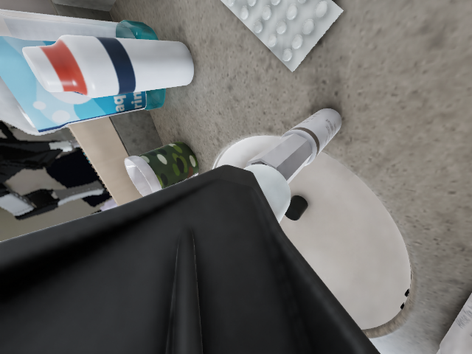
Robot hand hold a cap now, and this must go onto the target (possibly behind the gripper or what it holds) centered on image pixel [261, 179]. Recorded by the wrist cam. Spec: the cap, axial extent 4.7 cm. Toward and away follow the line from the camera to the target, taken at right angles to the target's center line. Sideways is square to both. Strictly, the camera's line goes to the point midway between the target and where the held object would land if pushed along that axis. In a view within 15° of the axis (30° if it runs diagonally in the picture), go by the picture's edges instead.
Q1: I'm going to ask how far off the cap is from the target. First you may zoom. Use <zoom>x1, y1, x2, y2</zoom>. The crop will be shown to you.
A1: <zoom>220, 140, 320, 240</zoom>
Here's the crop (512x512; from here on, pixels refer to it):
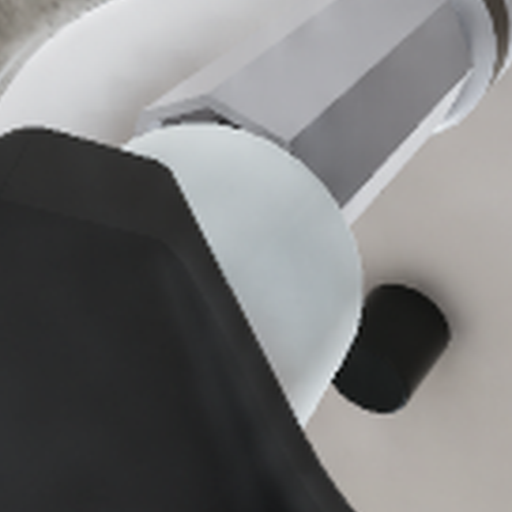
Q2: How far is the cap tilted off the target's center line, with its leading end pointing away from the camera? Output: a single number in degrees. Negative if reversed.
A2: 12
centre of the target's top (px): (214, 200)
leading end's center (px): (220, 259)
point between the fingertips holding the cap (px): (1, 292)
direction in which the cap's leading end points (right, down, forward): [0.53, -0.34, 0.78]
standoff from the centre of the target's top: 5.3 mm
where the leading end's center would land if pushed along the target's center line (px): (246, 233)
